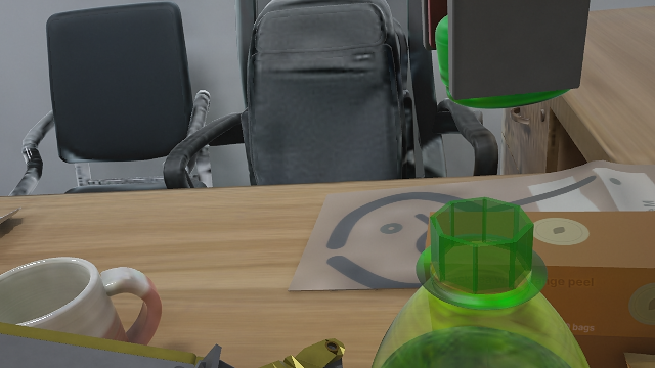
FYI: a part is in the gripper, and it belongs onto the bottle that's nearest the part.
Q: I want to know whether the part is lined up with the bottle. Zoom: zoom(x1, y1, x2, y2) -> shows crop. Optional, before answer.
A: zoom(370, 10, 630, 270)
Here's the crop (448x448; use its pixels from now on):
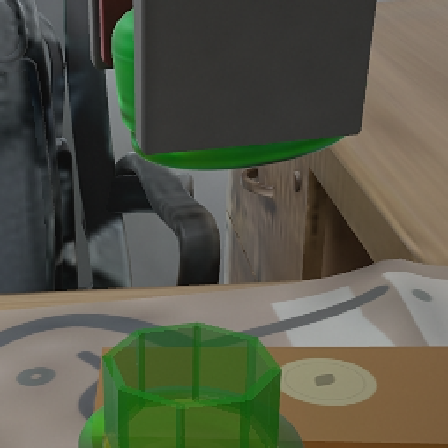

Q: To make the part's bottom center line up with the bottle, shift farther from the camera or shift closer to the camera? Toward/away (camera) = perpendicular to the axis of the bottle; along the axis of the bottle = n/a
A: Closer

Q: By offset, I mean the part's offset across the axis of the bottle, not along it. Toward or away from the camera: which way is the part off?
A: Away from the camera

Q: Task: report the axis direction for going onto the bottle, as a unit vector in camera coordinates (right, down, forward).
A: [0.11, 0.89, 0.44]

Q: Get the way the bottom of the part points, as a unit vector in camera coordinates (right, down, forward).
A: [0.22, 0.88, 0.43]

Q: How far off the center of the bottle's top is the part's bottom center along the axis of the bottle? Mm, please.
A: 33 mm

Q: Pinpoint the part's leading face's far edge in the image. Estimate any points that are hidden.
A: (240, 97)

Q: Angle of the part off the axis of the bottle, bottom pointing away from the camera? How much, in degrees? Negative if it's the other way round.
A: 1.8

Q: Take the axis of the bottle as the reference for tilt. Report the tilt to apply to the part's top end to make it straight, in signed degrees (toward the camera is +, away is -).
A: -1.8°

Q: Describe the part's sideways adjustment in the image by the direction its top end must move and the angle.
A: Right, 6.2°

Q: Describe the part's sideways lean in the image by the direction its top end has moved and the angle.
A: Left, 6.2°

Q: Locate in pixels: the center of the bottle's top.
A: (189, 362)

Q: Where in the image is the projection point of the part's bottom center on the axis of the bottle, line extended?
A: (191, 141)

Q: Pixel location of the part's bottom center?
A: (242, 130)

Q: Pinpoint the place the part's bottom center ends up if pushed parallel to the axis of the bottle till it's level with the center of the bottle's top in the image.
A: (234, 349)
